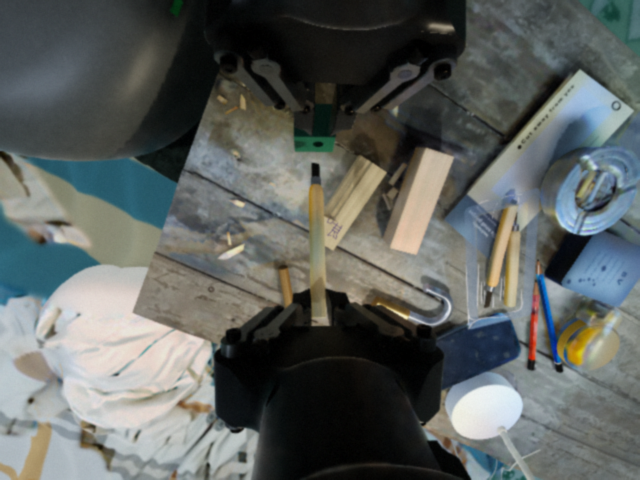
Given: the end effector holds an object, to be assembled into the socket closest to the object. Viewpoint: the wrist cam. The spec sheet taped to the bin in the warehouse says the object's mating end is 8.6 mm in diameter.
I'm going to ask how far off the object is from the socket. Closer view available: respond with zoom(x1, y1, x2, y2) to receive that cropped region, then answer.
zoom(270, 100, 370, 200)
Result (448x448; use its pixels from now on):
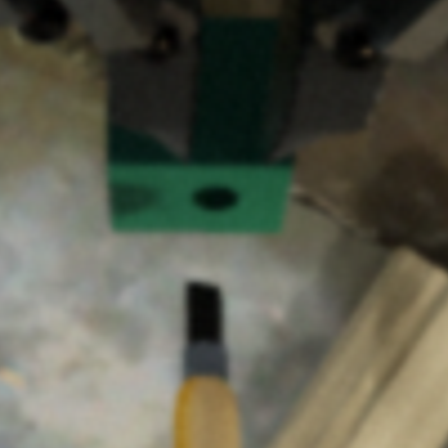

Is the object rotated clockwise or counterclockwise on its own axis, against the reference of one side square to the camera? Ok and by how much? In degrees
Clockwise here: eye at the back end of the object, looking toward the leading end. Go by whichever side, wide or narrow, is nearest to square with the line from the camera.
Can't tell exactly from this view: somewhere between 42 degrees clockwise and 4 degrees counterclockwise. I'd look again from closer, or from another side.

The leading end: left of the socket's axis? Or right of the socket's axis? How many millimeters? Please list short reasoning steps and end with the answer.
Leading end at (203, 282), socket at (215, 198)
Gap along the axis ≈ 18.4 mm
Pushed straight in, it lands at (202, 192)
Its miss has a component of 13.3 px left
Scale that way ≈ 5.21 px/mm
Offset = 13.3 / 5.21 = 2.6 mm
Final answer: left, 2.6 mm

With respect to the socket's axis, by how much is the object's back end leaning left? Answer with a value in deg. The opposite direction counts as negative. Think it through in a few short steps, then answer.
Leading end at (203, 282)
30 mm back along its center line: (206, 433)
If it were straight, that would be at (205, 433)
The difference has a component of 1.0 px right
At about 5.43 px/mm, that's 1.0 / 5.43 = 0.2 mm
Its back end leans asin(0.2 / 30) = 0° that way
Final answer: 0

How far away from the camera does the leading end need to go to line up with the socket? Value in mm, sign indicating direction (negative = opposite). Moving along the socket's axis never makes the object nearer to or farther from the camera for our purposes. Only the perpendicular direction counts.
2.4

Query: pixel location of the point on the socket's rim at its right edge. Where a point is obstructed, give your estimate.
(239, 198)

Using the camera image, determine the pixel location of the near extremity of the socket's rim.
(215, 186)

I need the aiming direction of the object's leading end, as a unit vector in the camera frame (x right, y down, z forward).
[-0.02, -0.98, 0.19]

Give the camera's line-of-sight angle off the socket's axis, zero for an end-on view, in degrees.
61 degrees

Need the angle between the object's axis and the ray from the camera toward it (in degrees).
64 degrees
